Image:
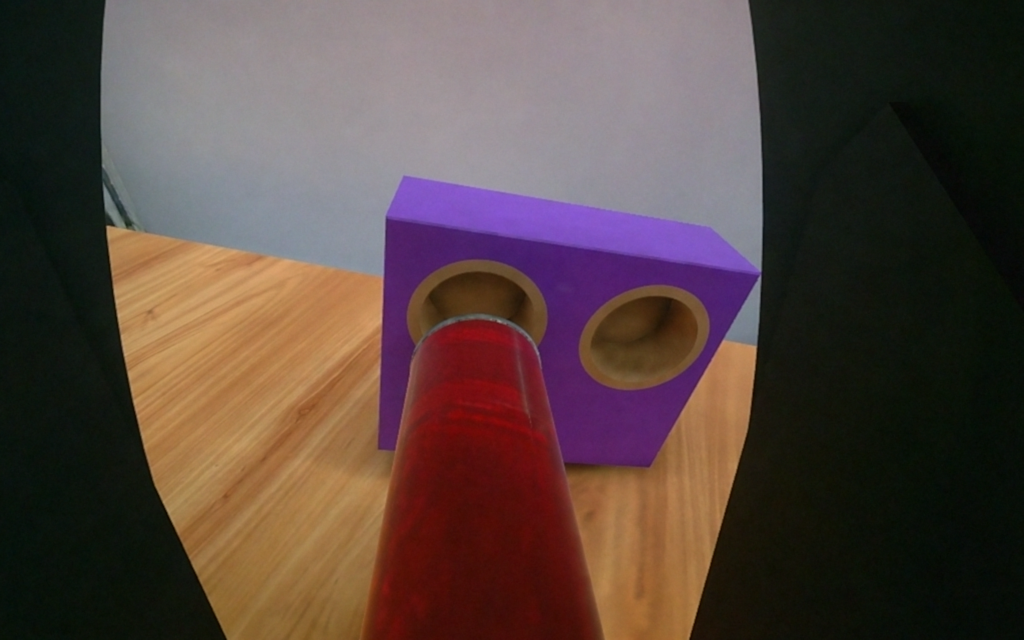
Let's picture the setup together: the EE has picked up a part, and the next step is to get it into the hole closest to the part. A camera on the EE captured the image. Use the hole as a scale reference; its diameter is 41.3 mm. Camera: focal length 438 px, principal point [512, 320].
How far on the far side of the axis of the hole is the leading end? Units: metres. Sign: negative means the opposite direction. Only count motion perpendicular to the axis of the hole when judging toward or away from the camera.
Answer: +0.0009
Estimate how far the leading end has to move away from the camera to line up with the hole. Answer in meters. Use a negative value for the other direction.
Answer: -0.0009
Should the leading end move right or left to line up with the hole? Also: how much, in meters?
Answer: Right, 0.0007 m
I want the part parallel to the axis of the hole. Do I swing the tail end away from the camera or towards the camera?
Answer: Away
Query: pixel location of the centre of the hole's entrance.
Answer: [478, 322]
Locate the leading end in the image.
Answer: [476, 369]
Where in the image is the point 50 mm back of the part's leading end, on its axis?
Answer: [479, 508]
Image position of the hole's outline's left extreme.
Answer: [419, 323]
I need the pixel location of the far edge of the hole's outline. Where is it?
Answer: [478, 366]
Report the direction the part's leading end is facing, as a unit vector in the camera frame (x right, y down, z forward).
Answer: [-0.08, -0.50, 0.86]
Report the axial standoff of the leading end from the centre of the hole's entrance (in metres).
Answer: 0.0245 m
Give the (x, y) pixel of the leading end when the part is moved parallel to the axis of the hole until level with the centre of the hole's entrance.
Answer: [476, 324]
